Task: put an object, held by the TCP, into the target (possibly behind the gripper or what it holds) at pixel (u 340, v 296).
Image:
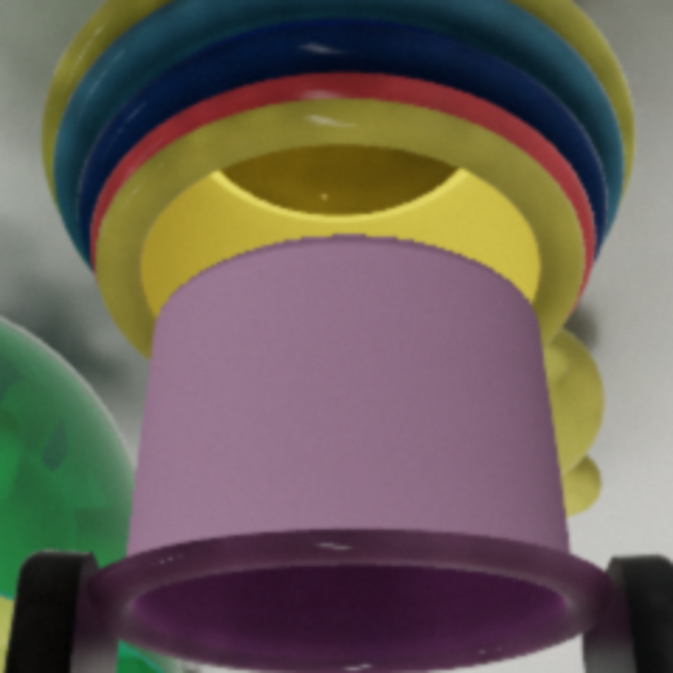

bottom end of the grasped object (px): [346, 328]
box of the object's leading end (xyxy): [163, 226, 530, 404]
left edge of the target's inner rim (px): [135, 297]
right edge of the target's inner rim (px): [545, 294]
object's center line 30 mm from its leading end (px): [348, 557]
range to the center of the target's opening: 15.0 cm
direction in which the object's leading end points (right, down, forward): [0.00, -0.86, 0.51]
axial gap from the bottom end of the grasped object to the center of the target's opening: 8.6 mm
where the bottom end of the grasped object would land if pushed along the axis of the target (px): [346, 275]
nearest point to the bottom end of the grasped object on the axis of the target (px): [340, 348]
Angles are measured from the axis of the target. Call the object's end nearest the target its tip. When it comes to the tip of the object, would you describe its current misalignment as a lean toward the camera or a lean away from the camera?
Toward
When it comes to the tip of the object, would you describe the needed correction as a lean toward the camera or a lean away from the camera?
Away
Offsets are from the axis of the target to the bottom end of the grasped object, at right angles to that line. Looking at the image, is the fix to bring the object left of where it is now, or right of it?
The fix is to bring it left.
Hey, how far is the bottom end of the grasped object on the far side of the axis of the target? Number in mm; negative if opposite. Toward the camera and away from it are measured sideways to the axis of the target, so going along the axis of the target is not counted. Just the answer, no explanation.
-4.3
